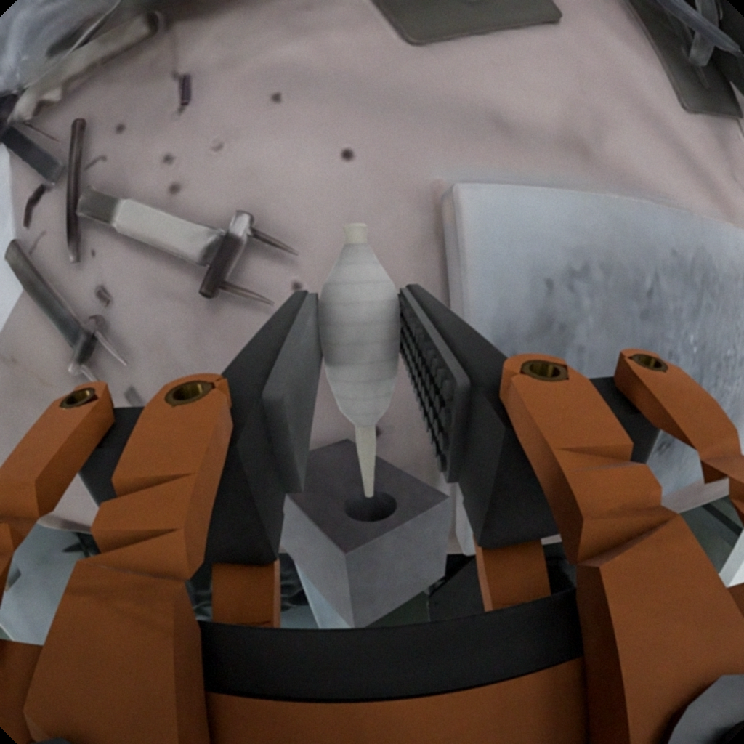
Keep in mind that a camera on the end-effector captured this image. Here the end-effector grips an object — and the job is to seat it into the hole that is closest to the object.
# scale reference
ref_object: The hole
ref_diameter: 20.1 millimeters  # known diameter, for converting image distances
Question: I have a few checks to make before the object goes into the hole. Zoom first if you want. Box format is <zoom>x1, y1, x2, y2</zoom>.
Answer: <zoom>230, 250, 550, 570</zoom>
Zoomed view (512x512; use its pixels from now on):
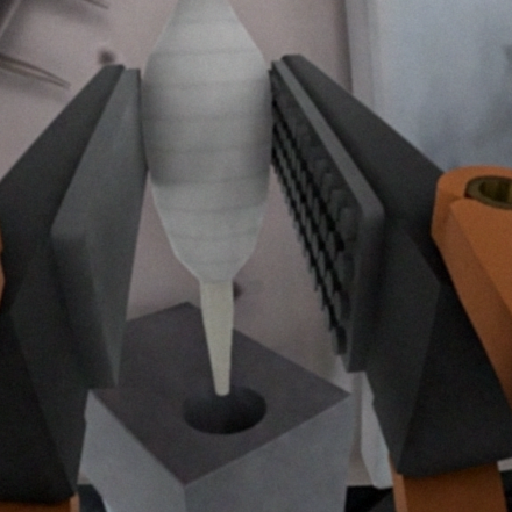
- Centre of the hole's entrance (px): x=223, y=408
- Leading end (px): x=222, y=391
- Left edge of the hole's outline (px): x=180, y=410
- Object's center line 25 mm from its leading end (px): x=216, y=290
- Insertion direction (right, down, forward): [0.04, 0.97, 0.26]
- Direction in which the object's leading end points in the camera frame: [0.04, 0.97, 0.25]
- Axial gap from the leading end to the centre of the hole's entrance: 6.8 mm
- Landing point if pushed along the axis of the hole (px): x=223, y=415
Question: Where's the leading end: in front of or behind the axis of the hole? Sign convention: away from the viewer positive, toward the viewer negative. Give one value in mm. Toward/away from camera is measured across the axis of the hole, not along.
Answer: -3.0
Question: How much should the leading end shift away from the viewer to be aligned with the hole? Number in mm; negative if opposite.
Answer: 3.0
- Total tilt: 0°
